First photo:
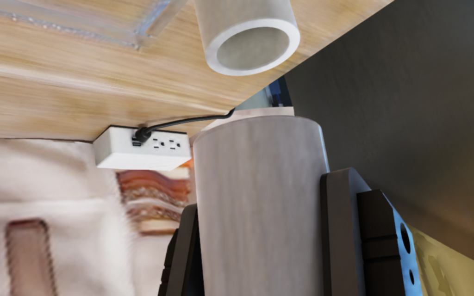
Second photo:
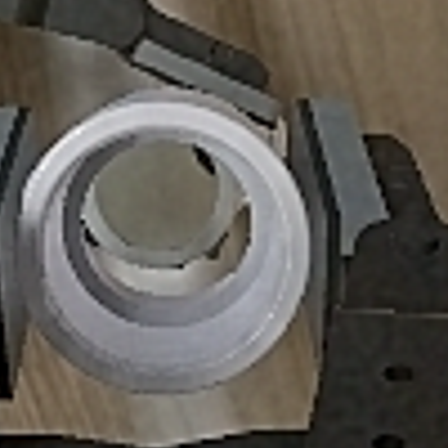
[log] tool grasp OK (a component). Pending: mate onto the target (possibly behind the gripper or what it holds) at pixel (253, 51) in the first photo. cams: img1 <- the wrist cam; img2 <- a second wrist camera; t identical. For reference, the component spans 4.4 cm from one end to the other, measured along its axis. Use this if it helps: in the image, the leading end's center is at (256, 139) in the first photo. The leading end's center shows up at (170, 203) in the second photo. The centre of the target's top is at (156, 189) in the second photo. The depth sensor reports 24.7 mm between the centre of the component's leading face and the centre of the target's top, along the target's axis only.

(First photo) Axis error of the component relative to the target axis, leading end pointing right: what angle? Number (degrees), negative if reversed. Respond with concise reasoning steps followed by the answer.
Leading end at (256, 139)
30 mm back along its center line: (272, 256)
If it were straight, that would be at (284, 254)
The difference has a component of 12.2 px left
At about 4.15 px/mm, that's 12.2 / 4.15 = 2.9 mm
Its rear end leans asin(2.9 / 30) = 6° that way, so its leading end points right
So: 6
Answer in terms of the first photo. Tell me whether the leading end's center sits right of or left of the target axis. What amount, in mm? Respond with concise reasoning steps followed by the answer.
Leading end at (256, 139), target at (253, 51)
Gap along the axis ≈ 24.7 mm
Pushed straight on, it lands at (237, 59)
Its miss has a component of 17.0 px left
Scale that way ≈ 3.57 px/mm
Offset = 17.0 / 3.57 = 4.8 mm
So: Left, 4.8 mm
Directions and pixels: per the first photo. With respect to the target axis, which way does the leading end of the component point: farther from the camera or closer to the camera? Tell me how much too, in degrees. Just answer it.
0°
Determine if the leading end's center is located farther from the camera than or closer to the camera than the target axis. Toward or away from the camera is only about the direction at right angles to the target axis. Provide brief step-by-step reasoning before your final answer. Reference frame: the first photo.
Leading end at (256, 139), target at (253, 51)
Gap along the axis ≈ 24.7 mm
Pushed straight on, it lands at (237, 59)
Its miss has a component of 3.6 px farther from the camera
Scale that way ≈ 1.86 px/mm
Offset = 3.6 / 1.86 = 1.9 mm
So: Farther
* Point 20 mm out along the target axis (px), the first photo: (269, 116)
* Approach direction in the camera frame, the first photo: [-0.21, -0.93, 0.31]
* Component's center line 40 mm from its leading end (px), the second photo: (162, 246)
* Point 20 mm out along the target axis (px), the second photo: (140, 198)
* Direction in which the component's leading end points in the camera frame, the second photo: [0.04, -0.10, 0.99]
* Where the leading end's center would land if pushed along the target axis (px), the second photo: (187, 190)
